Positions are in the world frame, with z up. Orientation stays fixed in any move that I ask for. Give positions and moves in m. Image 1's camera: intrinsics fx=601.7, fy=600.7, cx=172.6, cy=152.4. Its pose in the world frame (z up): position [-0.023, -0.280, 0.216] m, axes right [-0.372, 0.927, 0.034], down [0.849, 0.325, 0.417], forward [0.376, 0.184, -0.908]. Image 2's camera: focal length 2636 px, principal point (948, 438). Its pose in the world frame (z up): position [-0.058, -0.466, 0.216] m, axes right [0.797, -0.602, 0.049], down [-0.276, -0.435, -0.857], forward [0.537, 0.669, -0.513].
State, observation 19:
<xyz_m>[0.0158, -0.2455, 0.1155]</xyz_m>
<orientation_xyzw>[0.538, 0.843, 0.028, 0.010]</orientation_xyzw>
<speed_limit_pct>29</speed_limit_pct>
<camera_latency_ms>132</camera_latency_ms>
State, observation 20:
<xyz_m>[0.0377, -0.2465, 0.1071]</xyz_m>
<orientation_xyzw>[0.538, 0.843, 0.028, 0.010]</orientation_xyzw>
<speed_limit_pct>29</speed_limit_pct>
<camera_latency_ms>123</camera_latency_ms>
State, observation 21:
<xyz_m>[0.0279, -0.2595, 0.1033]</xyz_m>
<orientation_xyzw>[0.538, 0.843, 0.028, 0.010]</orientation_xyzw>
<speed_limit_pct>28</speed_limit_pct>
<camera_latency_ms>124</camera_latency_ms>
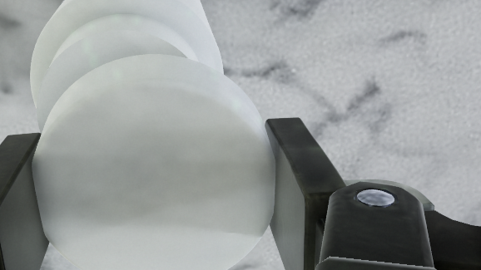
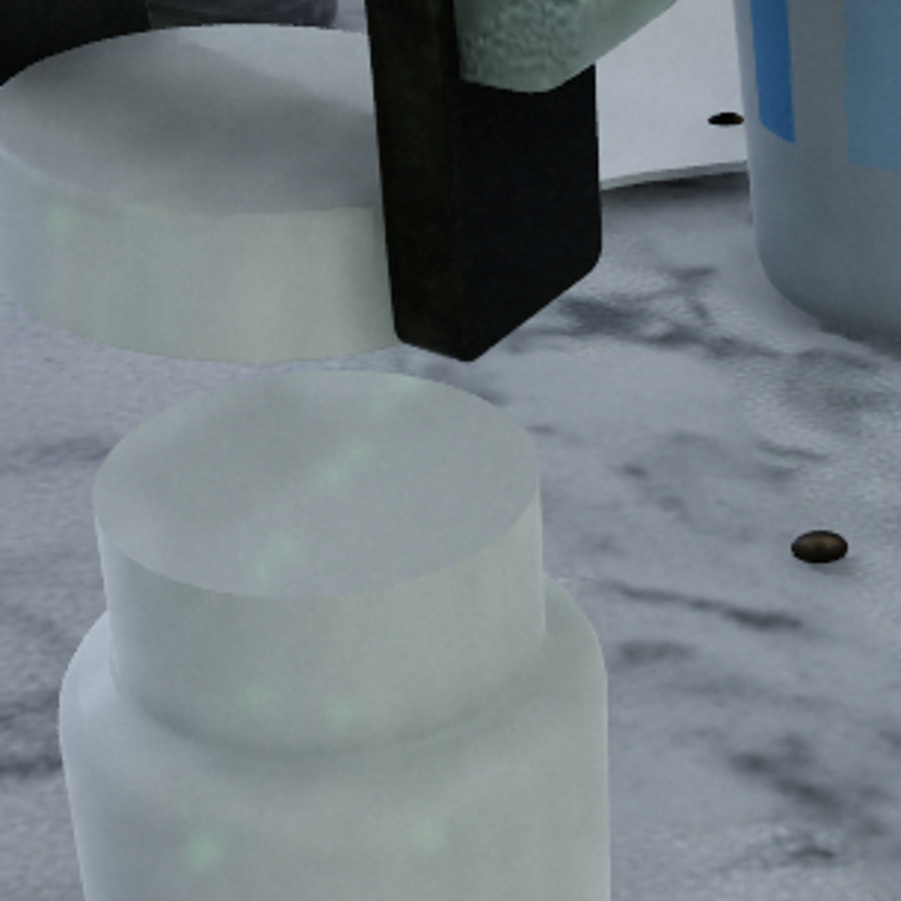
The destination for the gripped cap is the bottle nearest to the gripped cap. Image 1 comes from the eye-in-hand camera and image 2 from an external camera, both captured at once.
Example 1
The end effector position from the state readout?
[0.0279, -0.2595, 0.1033]
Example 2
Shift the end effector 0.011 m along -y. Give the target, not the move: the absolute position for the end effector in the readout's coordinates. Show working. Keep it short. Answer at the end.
Now at [0.0279, -0.2595, 0.1033]
Move by [0.0000, -0.0110, 0.0000]
x: 0.0279 + 0.0000 = 0.0279
y: -0.2595 - 0.0110 = -0.2705
z: 0.1033 + 0.0000 = 0.1033
Answer: [0.0279, -0.2705, 0.1033]
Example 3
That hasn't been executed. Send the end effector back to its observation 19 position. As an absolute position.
[0.0158, -0.2455, 0.1155]
